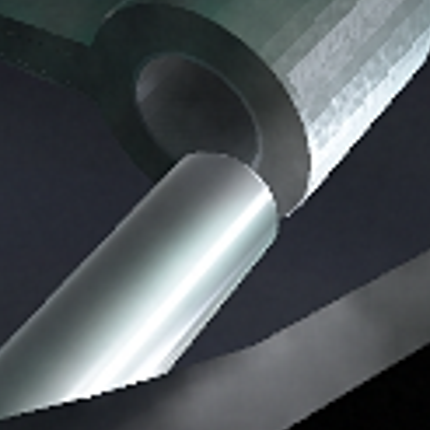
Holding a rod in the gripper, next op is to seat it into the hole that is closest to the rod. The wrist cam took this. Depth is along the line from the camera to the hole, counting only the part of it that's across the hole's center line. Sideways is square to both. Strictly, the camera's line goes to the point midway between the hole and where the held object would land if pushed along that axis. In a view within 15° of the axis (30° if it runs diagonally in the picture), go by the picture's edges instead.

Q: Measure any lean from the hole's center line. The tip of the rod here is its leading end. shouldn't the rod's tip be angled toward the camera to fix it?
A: yes
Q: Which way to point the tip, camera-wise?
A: Toward the camera.
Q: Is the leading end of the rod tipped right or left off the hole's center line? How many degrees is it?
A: 1° left
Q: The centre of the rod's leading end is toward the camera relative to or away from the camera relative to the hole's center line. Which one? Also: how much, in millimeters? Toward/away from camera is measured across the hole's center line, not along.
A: 2.7 mm away
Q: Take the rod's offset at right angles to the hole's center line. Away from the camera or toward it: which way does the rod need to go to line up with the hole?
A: toward
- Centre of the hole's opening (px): (195, 118)
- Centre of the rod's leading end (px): (230, 196)
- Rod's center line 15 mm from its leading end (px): (130, 310)
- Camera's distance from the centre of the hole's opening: 10.5 cm
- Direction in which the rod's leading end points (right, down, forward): [0.53, -0.57, 0.63]
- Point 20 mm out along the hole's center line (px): (41, 274)
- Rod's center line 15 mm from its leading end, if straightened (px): (122, 315)
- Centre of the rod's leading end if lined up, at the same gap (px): (187, 127)
